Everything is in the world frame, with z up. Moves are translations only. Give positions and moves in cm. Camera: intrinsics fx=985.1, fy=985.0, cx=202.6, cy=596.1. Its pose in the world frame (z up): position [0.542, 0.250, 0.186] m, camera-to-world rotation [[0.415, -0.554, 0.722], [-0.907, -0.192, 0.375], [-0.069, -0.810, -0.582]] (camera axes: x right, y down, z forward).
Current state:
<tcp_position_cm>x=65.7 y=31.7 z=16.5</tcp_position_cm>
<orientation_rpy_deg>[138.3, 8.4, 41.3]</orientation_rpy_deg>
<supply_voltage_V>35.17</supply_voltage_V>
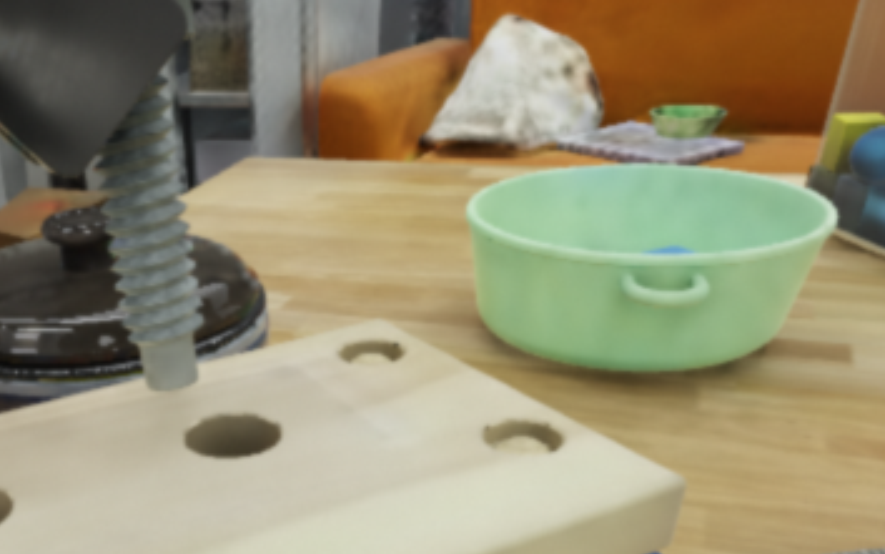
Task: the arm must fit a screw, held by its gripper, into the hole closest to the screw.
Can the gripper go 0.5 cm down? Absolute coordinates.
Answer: x=65.7 y=31.7 z=16.0

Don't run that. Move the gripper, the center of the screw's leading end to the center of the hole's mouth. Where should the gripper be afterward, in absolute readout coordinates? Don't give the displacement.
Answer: x=66.0 y=31.0 z=15.7

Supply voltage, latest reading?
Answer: 35.17 V
